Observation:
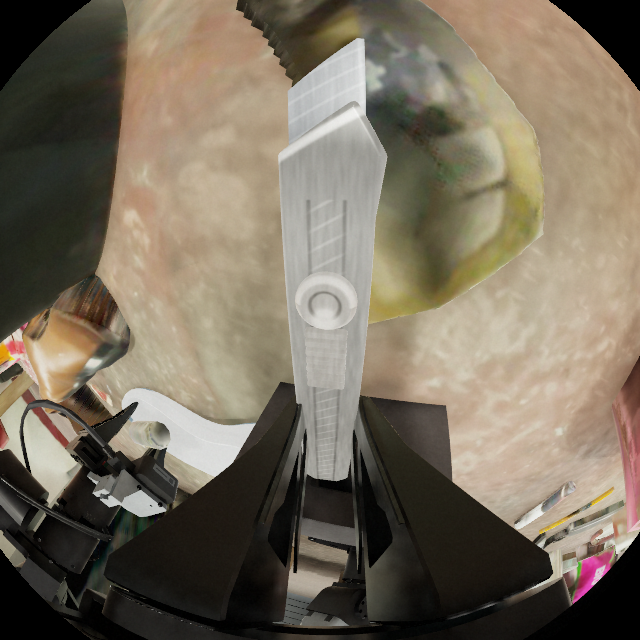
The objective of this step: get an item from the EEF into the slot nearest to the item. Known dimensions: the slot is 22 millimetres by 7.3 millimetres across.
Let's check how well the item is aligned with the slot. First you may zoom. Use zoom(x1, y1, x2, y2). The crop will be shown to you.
zoom(240, 360, 400, 520)
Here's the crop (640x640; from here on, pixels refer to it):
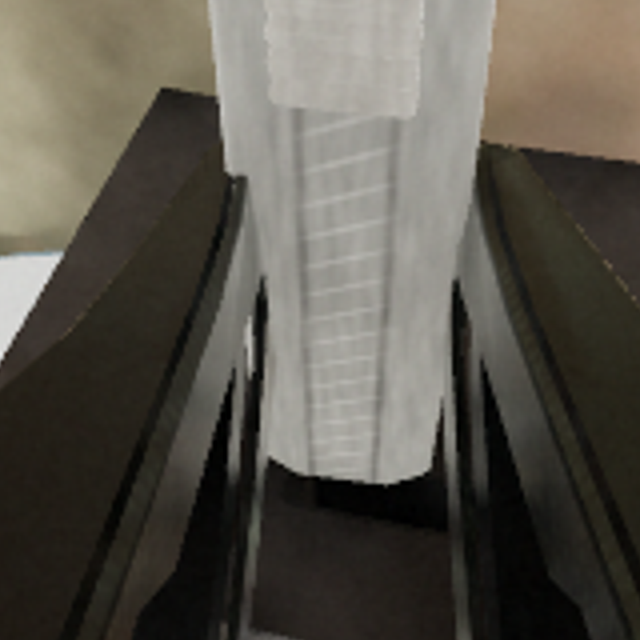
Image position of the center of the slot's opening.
(390, 496)
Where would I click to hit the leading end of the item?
(346, 461)
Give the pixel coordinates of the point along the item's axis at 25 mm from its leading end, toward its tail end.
(349, 366)
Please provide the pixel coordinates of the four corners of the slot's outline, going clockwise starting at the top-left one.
(314, 456), (481, 488), (471, 536), (298, 502)
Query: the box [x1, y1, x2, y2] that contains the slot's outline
[298, 456, 481, 536]
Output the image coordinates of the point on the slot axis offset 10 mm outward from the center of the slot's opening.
(393, 460)
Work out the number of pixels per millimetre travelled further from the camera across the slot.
6.7
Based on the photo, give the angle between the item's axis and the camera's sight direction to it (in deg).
25
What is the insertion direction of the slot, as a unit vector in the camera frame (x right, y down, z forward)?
[0.01, 0.88, 0.47]
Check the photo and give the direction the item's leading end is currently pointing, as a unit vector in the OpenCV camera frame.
[0.01, 0.85, 0.53]
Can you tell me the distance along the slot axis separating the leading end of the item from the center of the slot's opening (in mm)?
2.5
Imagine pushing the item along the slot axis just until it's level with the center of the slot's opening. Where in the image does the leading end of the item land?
(346, 470)
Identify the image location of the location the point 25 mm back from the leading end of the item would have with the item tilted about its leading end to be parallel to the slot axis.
(346, 354)
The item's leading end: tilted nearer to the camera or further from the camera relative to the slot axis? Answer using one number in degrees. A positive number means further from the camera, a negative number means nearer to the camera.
4
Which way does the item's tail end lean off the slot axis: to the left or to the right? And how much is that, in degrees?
1° right
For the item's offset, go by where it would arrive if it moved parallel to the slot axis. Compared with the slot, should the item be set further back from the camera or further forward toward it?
Further forward
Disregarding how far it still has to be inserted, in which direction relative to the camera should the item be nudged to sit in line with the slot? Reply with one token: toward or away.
toward
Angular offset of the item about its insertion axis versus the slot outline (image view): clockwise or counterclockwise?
counterclockwise
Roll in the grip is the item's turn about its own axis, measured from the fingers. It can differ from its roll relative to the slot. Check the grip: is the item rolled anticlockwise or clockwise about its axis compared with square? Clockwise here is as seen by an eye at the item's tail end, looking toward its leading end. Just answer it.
clockwise
